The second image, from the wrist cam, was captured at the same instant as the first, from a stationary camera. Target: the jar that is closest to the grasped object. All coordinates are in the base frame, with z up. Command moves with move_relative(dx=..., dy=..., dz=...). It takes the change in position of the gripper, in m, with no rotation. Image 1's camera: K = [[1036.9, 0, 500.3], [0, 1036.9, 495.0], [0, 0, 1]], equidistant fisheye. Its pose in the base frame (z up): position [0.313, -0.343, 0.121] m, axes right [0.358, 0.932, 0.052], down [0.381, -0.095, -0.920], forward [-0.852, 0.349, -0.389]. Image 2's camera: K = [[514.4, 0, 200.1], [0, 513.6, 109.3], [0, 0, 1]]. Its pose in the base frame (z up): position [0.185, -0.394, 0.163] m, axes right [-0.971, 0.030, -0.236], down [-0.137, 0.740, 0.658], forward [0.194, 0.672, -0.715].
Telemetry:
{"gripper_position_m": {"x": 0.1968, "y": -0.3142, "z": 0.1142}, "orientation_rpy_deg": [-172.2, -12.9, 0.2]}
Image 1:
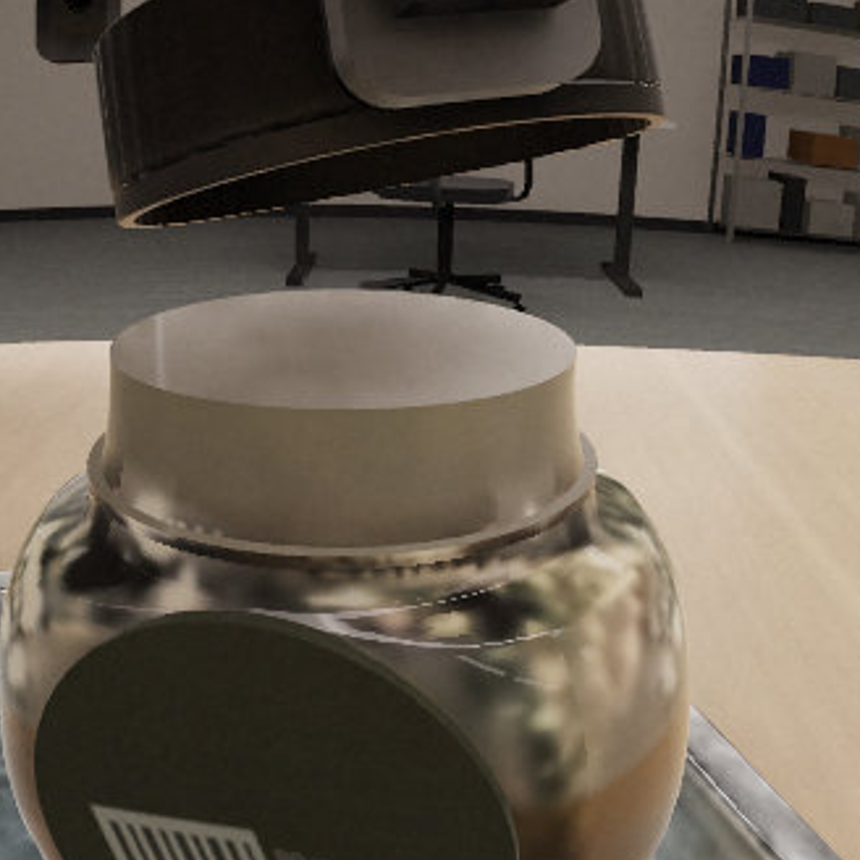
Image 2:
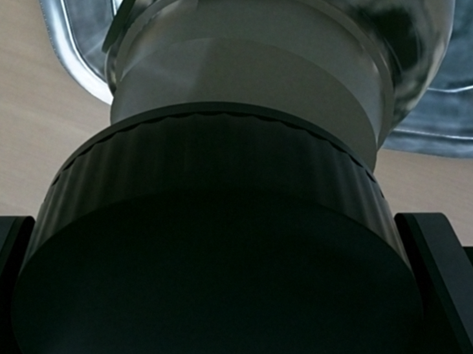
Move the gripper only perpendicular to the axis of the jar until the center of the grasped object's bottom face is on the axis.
move_relative(dx=-0.0004, dy=-0.0054, dz=0.0000)

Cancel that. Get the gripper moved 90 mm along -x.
move_relative(dx=-0.0900, dy=0.0000, dz=0.0000)
